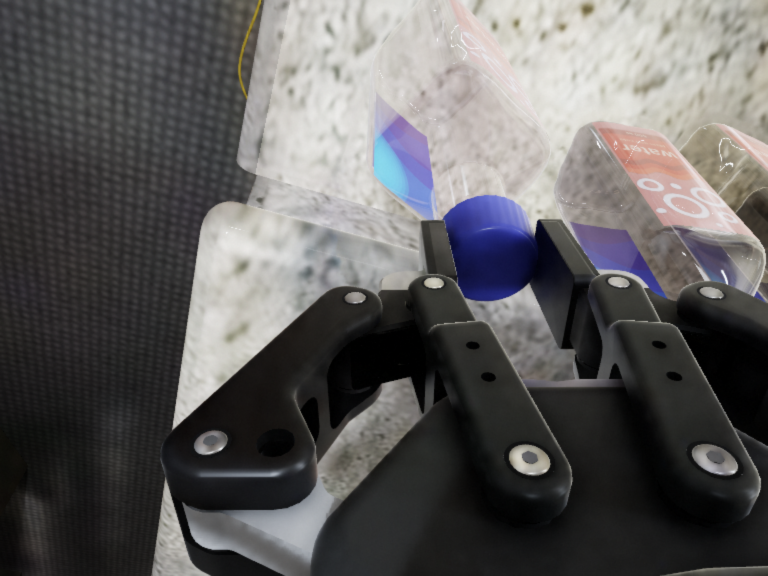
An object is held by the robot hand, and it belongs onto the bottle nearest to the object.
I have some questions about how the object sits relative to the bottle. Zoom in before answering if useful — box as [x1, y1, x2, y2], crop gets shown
[410, 160, 570, 320]
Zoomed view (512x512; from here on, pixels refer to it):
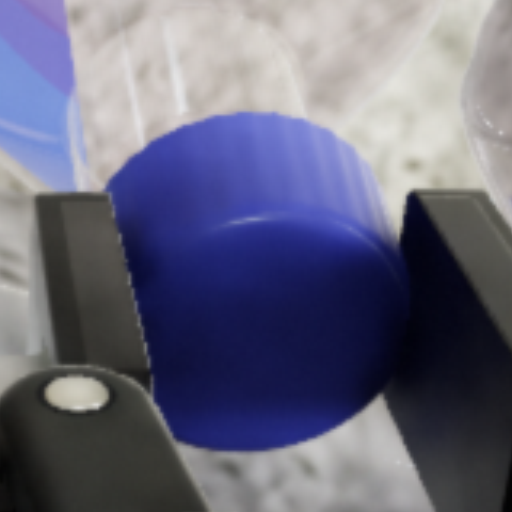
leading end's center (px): (235, 243)
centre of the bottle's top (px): (204, 217)
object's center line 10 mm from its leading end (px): (248, 301)
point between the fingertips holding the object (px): (251, 286)
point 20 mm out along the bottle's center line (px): (231, 335)
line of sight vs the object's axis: 36°
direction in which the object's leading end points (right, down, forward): [0.00, -0.64, 0.77]
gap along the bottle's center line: 2.8 mm
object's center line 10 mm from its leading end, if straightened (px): (249, 301)
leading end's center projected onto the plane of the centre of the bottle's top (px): (231, 227)
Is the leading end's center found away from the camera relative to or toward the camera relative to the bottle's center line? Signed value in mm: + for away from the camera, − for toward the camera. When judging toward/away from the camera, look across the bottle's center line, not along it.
+2.1
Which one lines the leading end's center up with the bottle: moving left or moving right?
left
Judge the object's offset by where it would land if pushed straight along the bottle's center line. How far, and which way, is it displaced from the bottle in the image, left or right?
2.4 mm right
